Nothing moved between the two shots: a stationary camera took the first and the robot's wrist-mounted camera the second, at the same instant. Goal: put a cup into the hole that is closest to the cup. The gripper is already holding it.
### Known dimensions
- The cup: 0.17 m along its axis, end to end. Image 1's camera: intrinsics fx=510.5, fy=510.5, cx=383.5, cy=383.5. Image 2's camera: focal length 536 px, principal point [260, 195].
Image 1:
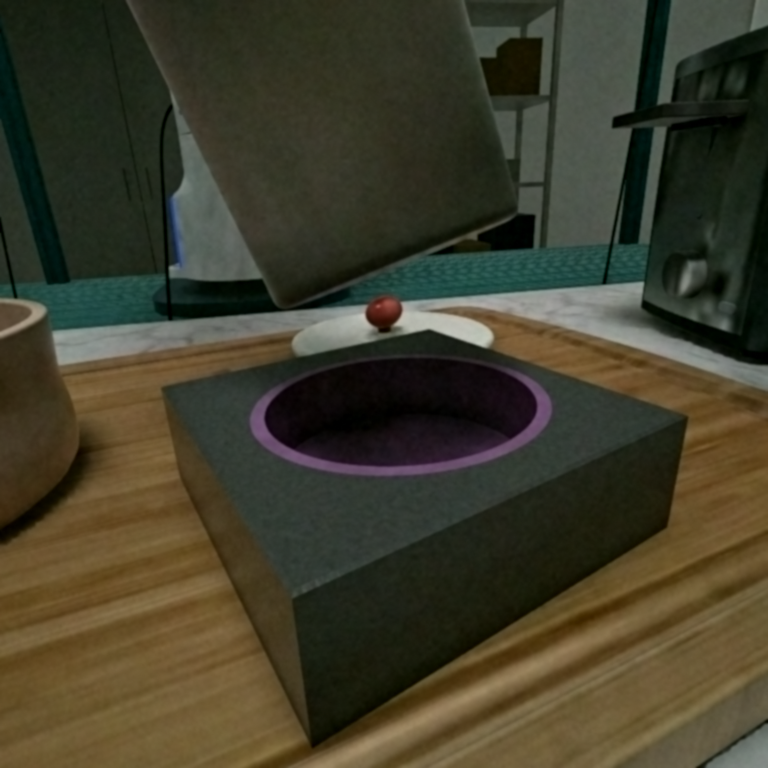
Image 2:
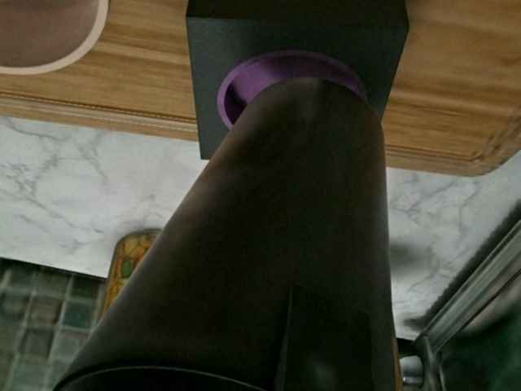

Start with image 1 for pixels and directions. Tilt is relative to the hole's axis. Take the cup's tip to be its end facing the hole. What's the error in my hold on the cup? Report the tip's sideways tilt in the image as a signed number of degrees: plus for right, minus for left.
19°
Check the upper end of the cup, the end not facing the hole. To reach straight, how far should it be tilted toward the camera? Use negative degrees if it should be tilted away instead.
9°
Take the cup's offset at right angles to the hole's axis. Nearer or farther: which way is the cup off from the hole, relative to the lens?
Farther
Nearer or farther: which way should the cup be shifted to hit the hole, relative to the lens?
Nearer
